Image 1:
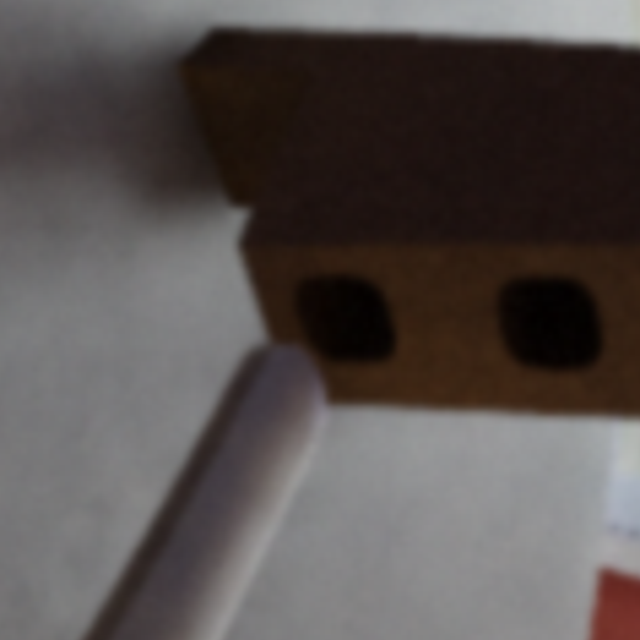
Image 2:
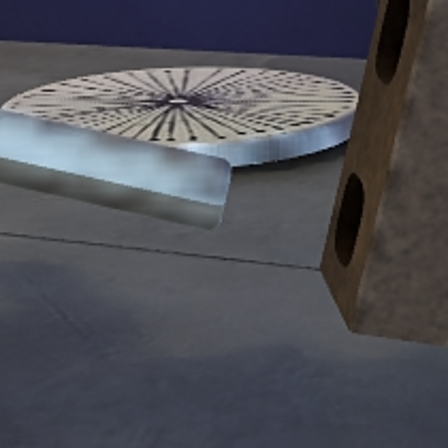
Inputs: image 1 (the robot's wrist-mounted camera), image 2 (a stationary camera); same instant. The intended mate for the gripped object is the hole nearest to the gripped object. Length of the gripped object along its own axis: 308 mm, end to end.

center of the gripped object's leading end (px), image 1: [287, 383]
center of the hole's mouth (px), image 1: [345, 320]
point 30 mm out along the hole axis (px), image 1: [264, 525]
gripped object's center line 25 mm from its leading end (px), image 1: [198, 545]
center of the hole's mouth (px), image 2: [348, 219]
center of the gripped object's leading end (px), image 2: [226, 196]
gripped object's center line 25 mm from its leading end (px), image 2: [40, 160]
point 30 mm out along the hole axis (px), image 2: [121, 183]
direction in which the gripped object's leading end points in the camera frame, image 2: [0.98, 0.19, 0.03]
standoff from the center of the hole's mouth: 15.6 mm
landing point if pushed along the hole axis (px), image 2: [340, 214]
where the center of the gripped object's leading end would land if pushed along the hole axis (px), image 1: [327, 282]
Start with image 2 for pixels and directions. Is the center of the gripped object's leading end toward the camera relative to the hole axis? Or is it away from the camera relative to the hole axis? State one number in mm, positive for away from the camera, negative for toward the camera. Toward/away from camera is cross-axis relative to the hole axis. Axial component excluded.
5.4
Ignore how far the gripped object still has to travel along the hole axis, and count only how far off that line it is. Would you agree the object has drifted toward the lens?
No
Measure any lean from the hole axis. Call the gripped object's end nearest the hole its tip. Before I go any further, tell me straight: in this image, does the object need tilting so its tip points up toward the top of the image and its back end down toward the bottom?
Yes
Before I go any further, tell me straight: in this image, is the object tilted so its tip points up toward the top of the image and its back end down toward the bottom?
No
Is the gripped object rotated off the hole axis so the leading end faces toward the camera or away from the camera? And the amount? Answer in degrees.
toward, 8 degrees
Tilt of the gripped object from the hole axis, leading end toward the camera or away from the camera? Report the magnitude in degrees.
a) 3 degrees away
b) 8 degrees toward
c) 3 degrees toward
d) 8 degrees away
b
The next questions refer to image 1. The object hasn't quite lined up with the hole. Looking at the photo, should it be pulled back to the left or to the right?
It should be pulled back to the right.
